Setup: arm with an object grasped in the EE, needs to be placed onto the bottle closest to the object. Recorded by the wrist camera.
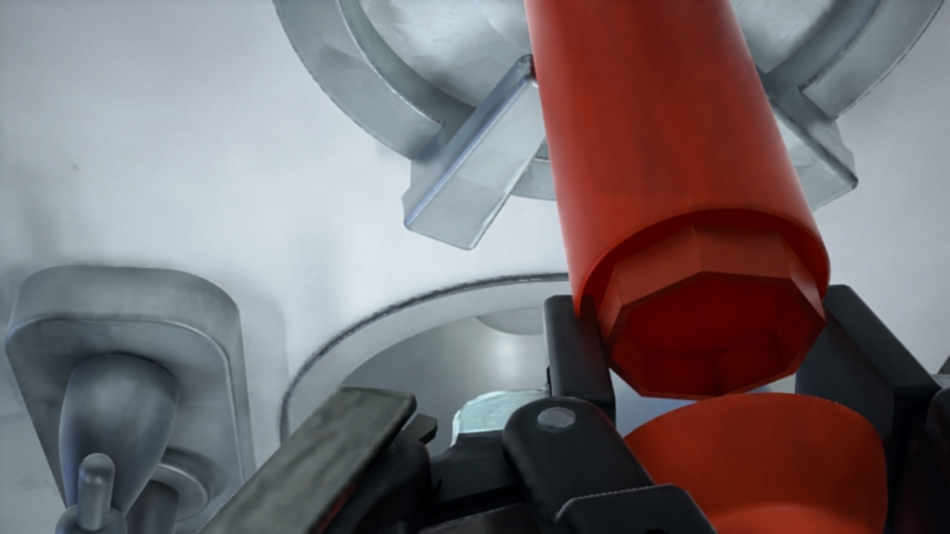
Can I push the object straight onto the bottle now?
Not yet. Move the object 5 mm to the near side. Then guide it straight on.

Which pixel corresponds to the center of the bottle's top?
(712, 341)

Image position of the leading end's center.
(736, 472)

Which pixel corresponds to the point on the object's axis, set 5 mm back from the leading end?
(743, 507)

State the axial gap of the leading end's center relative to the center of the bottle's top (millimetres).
17

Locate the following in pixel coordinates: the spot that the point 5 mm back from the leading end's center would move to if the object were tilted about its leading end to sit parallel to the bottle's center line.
(743, 507)

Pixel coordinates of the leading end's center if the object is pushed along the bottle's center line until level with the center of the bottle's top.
(715, 363)
